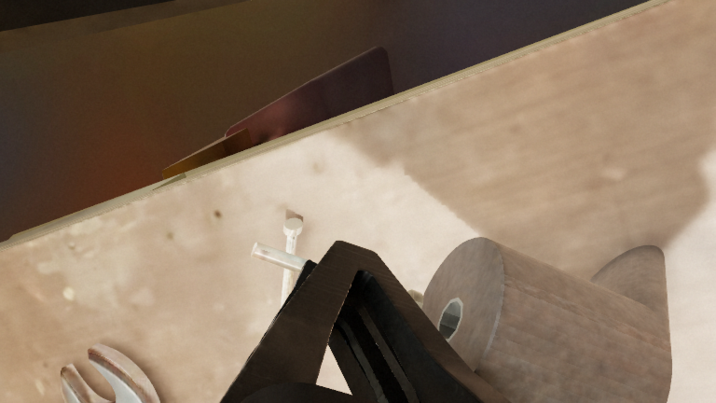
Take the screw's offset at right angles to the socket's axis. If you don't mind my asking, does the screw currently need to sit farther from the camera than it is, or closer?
farther

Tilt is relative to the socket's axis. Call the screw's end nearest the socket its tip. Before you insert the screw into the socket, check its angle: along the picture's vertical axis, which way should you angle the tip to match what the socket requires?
Down

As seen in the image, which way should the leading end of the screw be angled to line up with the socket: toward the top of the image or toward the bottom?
bottom
